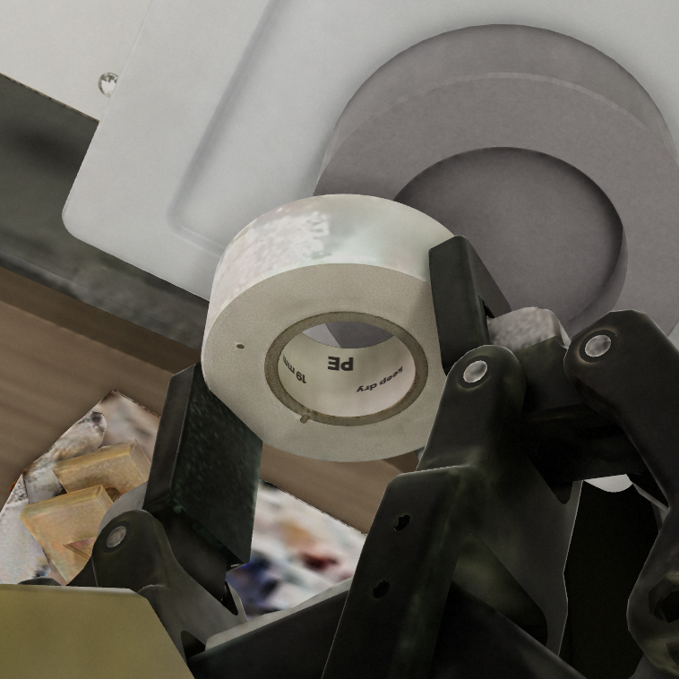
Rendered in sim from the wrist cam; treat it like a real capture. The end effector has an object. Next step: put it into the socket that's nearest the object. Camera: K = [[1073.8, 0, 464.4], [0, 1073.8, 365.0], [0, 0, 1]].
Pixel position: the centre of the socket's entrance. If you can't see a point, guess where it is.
(500, 264)

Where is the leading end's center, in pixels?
(349, 302)

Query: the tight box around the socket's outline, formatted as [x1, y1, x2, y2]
[374, 146, 627, 367]

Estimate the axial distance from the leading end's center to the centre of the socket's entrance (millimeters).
30 mm

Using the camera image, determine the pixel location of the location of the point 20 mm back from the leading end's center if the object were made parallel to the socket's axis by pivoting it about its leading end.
(337, 358)

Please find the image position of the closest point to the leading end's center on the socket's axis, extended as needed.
(501, 337)

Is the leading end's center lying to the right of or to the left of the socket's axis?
left

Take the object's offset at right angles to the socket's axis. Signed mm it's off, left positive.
32 mm

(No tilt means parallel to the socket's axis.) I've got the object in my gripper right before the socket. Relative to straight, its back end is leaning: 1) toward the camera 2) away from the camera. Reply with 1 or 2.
2

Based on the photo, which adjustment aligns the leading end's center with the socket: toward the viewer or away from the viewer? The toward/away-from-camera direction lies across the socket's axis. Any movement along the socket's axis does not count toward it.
away

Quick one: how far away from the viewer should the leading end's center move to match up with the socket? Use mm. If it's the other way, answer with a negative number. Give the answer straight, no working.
+5

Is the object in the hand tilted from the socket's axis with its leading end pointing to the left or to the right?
left

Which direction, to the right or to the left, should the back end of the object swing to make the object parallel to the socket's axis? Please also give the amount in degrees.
left, 5°
